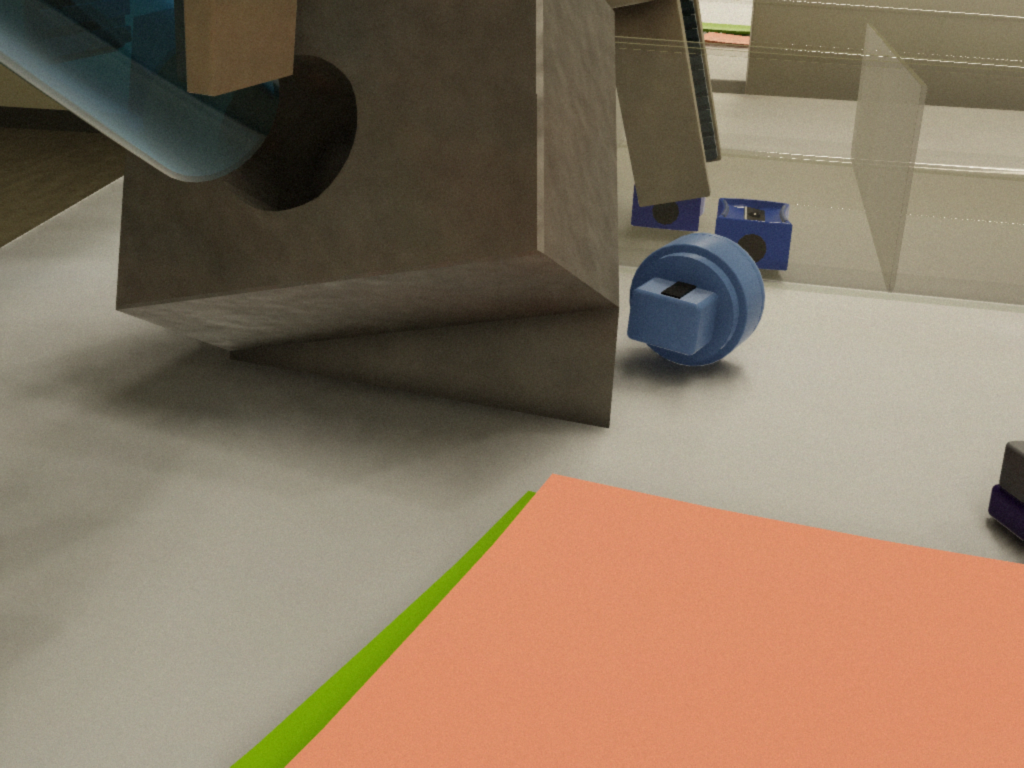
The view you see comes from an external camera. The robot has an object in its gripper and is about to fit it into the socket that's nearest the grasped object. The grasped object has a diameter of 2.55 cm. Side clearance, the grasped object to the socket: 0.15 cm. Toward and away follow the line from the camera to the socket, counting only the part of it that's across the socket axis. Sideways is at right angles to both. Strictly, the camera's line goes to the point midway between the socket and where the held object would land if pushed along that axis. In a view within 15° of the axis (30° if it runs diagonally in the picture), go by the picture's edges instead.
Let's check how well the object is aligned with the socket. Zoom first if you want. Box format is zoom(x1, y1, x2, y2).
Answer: zoom(0, 0, 550, 550)
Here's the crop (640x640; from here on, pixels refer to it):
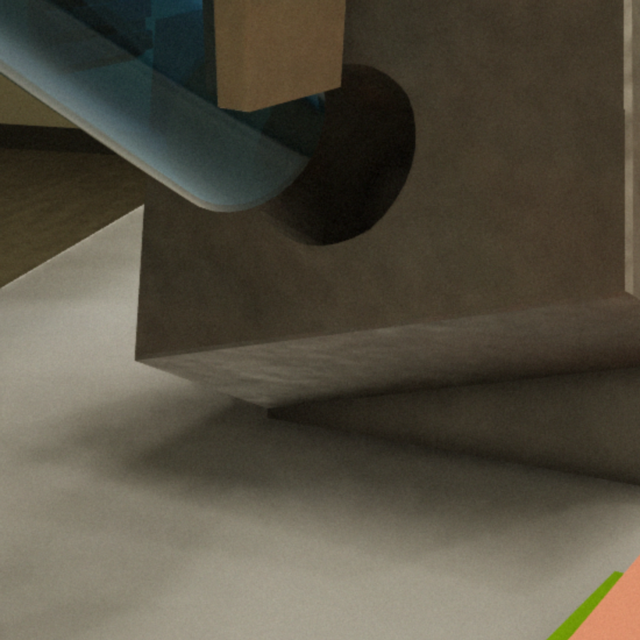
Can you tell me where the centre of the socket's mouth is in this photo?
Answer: [332, 153]
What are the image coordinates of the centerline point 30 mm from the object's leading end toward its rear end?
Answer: [108, 24]
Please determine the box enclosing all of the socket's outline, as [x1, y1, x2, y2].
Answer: [253, 63, 415, 245]
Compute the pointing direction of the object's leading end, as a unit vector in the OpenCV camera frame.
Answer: [0.32, 0.20, 0.92]
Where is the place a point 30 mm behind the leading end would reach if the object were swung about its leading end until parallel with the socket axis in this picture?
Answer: [90, 29]
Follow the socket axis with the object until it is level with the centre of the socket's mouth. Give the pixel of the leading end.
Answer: [332, 178]
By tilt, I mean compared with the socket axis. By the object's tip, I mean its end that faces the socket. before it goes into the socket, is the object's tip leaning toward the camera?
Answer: no
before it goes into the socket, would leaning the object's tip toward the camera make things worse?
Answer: no
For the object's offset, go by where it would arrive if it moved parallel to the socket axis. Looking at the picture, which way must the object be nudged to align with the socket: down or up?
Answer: Up
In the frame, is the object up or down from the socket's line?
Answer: It's down from the line in the frame.
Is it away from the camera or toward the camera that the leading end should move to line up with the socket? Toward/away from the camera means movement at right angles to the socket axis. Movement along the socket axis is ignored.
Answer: Away
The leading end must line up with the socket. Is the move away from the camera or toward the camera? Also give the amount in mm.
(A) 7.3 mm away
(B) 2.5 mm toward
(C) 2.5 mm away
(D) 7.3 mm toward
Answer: C
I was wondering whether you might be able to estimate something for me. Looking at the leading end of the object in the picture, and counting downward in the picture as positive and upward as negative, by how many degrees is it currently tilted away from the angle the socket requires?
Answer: +3°
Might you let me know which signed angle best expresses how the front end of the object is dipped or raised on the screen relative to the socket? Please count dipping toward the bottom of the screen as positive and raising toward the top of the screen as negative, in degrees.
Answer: +3°
